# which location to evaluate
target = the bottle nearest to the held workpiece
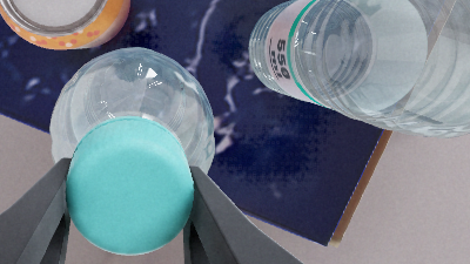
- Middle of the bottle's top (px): (129, 169)
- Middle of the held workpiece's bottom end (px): (129, 171)
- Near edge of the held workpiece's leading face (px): (133, 115)
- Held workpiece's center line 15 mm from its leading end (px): (129, 197)
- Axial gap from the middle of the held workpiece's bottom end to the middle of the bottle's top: 1.9 mm
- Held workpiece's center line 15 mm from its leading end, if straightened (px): (127, 190)
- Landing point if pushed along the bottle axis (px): (129, 169)
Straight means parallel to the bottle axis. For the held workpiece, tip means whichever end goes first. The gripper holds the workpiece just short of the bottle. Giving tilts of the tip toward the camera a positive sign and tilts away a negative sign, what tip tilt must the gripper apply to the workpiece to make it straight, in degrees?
-6°
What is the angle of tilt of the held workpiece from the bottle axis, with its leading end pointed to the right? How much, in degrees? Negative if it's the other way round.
-2
